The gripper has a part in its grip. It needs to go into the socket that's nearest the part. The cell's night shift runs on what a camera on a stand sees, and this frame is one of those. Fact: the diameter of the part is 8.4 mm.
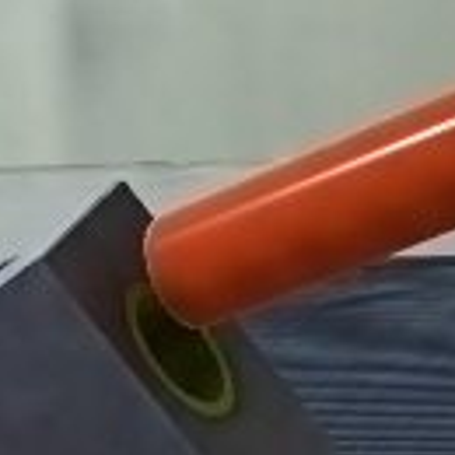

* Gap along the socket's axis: 3.6 mm
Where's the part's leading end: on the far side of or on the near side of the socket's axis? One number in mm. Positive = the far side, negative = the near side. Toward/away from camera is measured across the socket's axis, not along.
-0.6
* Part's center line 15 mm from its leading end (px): (362, 197)
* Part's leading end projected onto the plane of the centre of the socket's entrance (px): (141, 301)
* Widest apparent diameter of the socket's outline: 129 px
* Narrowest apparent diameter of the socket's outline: 54 px
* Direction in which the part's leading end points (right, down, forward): [-0.81, 0.31, 0.50]
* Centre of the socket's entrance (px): (180, 348)
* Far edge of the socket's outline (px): (201, 332)
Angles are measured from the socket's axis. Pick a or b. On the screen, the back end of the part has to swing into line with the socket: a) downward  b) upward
b
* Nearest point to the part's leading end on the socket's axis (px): (219, 320)
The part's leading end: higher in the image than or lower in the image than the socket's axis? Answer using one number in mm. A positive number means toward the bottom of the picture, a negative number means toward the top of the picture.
-4.2
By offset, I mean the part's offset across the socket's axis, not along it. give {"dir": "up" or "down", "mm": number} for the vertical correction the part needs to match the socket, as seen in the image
{"dir": "down", "mm": 4.2}
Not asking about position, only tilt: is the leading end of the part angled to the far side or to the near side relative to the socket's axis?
Far side
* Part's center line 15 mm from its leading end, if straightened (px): (346, 149)
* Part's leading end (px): (180, 272)
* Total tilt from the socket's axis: 14°
